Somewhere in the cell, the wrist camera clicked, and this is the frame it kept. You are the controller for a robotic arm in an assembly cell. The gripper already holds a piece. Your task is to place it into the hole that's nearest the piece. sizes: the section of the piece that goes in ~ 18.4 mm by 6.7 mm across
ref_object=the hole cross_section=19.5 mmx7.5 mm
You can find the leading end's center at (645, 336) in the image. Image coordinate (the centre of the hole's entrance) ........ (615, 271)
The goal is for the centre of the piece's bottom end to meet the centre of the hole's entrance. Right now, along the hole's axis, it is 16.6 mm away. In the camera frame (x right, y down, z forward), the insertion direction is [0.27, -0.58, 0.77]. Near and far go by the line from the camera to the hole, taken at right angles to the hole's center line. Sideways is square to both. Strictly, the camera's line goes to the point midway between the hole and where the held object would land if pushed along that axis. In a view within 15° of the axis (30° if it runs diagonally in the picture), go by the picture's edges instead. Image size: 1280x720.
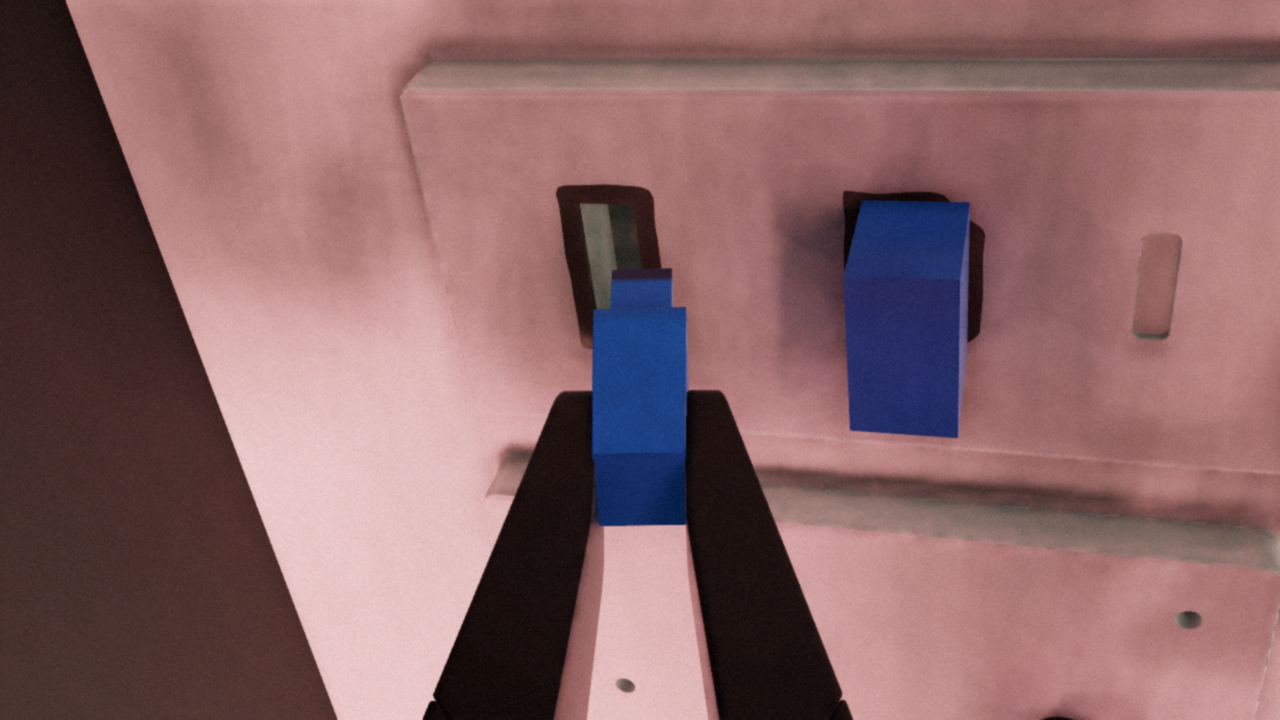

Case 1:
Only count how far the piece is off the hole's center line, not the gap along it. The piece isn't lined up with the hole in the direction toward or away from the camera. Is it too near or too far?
Too near

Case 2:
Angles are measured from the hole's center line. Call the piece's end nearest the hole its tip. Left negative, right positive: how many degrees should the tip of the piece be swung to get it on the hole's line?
13°

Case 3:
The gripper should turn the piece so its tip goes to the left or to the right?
So the tip goes to the right.

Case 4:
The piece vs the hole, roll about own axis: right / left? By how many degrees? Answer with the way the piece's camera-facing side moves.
right, 4°

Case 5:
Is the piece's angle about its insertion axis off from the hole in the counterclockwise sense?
No.
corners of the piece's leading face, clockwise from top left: (612, 269), (672, 268), (677, 398), (621, 400)
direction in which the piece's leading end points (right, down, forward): [0.02, -0.60, 0.80]
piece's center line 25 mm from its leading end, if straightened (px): (580, 478)
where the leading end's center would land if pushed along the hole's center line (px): (681, 261)
